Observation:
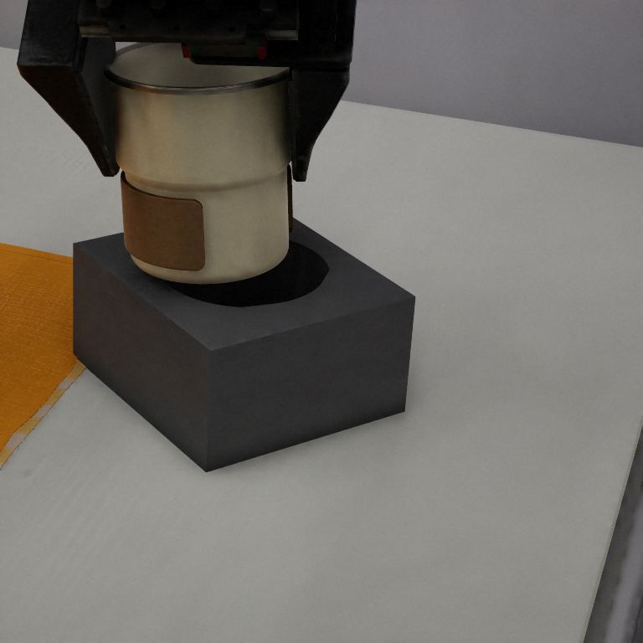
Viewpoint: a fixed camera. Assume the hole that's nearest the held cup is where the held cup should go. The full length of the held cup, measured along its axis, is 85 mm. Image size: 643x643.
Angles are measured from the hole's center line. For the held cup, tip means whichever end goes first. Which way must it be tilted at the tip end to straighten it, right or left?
left

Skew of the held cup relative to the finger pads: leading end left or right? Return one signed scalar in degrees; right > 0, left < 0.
1

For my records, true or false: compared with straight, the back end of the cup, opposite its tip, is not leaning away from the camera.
False
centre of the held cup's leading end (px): [209, 257]
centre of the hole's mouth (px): [243, 268]
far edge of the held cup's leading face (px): [211, 230]
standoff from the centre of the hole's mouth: 4.7 mm
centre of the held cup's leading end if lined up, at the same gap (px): [244, 258]
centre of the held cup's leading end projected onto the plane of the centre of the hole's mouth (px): [209, 267]
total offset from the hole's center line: 14.3 mm
